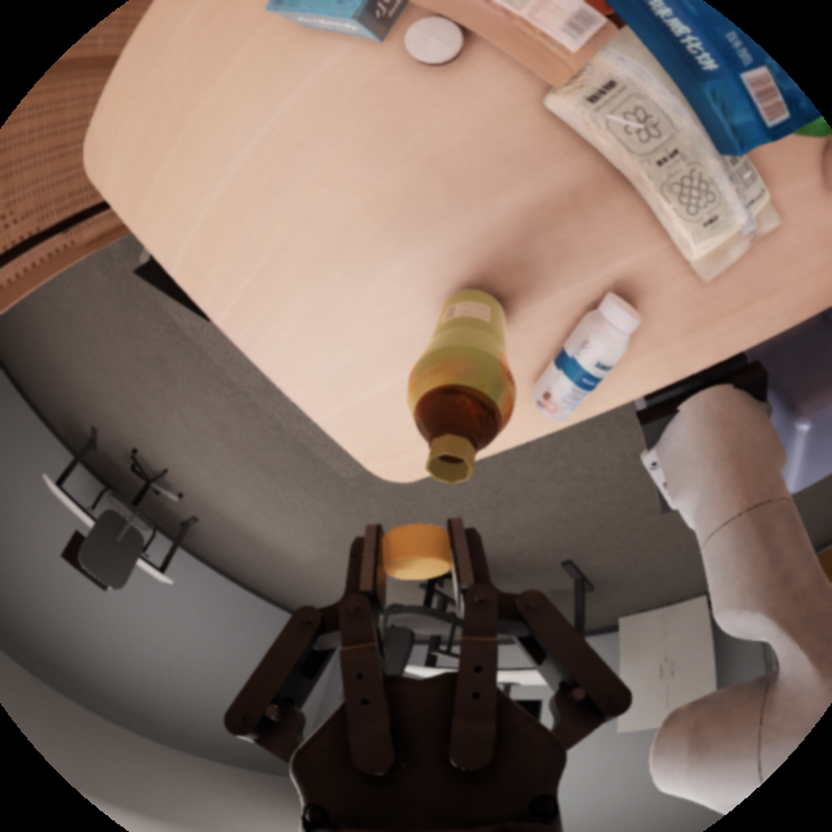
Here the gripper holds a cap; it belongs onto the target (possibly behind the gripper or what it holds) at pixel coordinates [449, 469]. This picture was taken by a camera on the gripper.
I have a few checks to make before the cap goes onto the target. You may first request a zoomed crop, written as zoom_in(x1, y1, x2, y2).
zoom_in(320, 400, 520, 600)
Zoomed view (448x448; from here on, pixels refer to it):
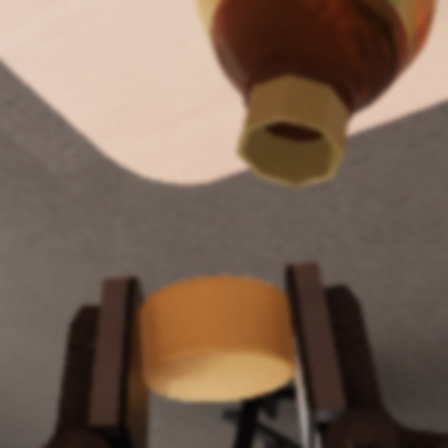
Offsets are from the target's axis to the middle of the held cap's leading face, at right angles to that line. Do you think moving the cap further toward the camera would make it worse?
No
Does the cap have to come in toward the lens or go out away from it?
in
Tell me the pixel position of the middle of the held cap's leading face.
x=214, y=307
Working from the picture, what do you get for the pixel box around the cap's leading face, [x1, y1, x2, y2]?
[139, 273, 289, 336]
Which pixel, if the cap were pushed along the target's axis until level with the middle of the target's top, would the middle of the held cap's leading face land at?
x=248, y=159
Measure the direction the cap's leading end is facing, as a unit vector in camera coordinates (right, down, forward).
[-0.06, -0.70, 0.71]
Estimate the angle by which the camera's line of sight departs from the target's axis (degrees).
51 deg
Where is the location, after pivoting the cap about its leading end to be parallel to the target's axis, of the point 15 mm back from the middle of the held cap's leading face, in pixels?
x=199, y=371
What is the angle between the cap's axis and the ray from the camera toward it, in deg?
65 deg
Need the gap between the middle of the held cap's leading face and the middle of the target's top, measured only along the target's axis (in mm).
40.1 mm
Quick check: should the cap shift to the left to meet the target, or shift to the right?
It should shift to the right.
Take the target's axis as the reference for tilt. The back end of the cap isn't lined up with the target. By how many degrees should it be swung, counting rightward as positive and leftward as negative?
-15°
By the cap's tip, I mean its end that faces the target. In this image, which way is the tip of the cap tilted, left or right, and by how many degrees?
Left, 15 degrees
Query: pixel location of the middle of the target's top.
x=289, y=153
